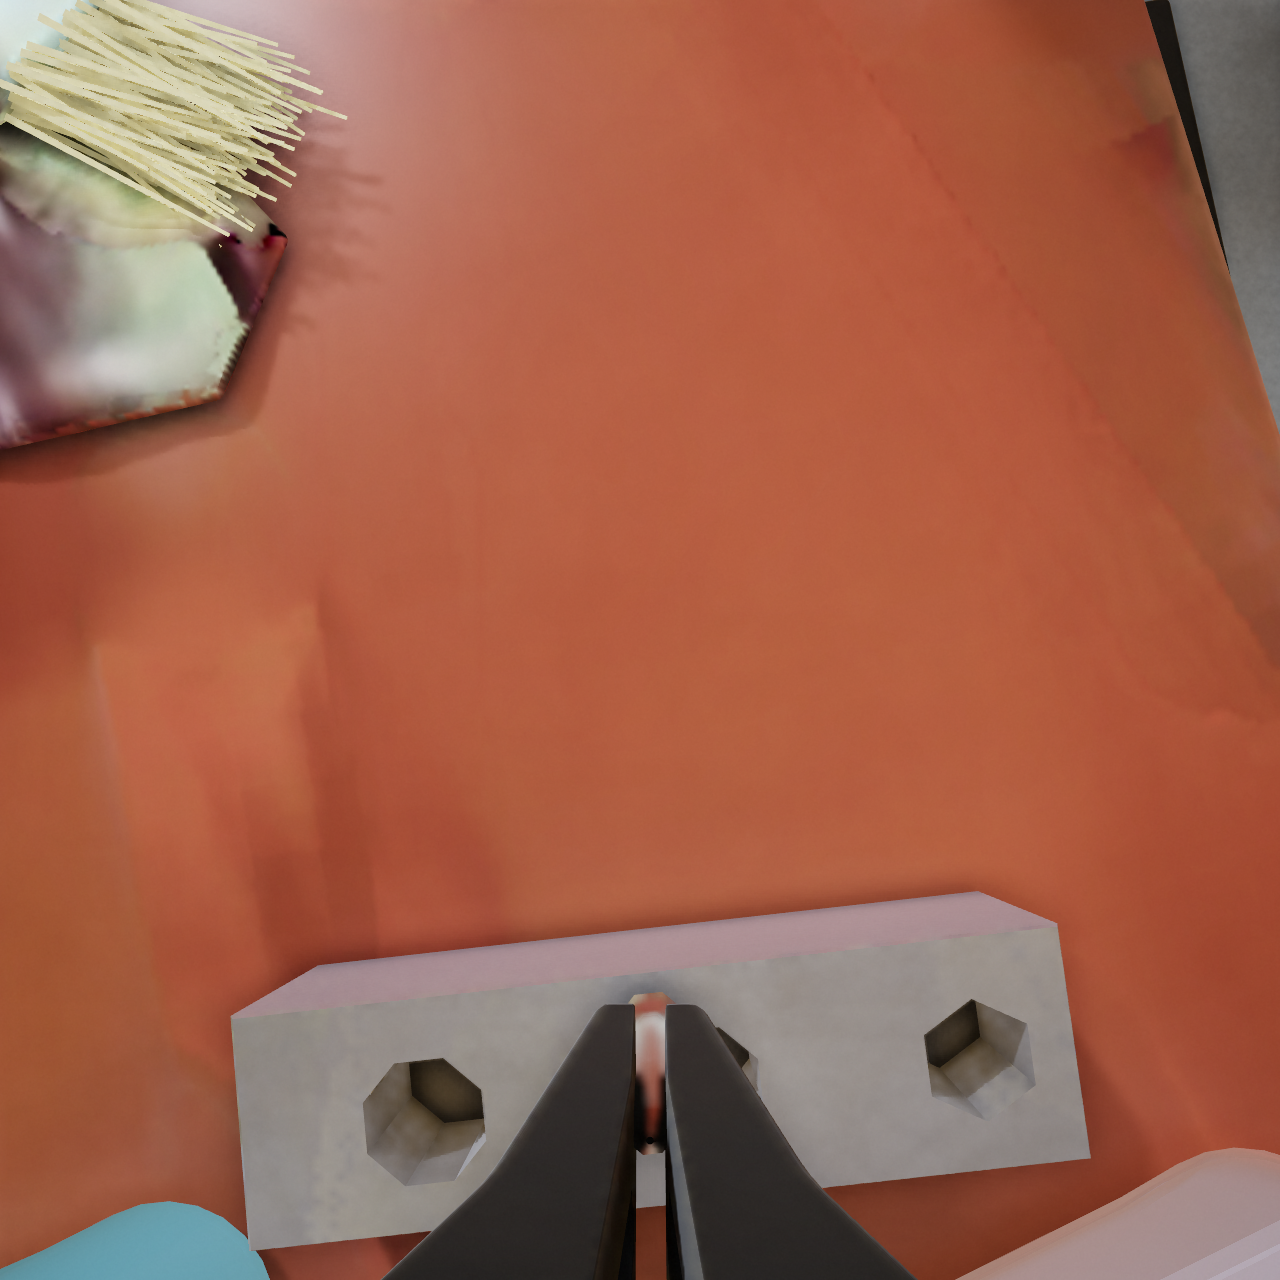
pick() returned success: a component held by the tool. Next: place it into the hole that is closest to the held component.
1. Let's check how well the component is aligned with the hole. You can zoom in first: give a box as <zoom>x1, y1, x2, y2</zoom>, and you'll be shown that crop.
<zoom>460, 780, 940, 1260</zoom>
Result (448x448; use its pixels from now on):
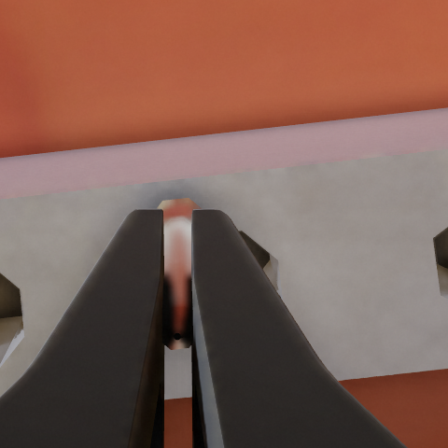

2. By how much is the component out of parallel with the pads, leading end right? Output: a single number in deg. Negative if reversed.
0

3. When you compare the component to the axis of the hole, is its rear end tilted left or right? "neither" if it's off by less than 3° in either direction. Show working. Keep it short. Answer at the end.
Leading end at (179, 229)
30 mm back along its center line: (178, 293)
If it were straight, that would be at (175, 295)
The difference has a component of 2.4 px right
At about 10.76 px/mm, that's 2.4 / 10.76 = 0.2 mm
Its rear end leans asin(0.2 / 30) = 0° that way
Answer: neither

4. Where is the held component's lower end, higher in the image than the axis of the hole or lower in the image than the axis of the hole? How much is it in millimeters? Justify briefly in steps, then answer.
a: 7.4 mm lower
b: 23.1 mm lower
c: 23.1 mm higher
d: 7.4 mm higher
Leading end at (179, 229), hole at (225, 290)
Gap along the axis ≈ 2.0 mm
Pushed straight in, it lands at (179, 226)
Its miss has a component of 63.7 px up in the image
Scale that way ≈ 8.6 px/mm
Offset = 63.7 / 8.6 = 7.4 mm
Answer: d

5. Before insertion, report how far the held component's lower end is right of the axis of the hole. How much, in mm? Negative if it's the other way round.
-5.5

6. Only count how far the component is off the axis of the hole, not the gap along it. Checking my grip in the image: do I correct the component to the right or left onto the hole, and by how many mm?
Right, 5.5 mm

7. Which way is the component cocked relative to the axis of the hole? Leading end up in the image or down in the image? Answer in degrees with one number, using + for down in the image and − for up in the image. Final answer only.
0

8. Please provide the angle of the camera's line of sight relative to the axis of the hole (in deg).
14

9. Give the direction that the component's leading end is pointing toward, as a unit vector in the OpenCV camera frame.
[0.01, 0.10, 0.99]

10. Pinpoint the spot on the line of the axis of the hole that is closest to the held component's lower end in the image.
(225, 294)
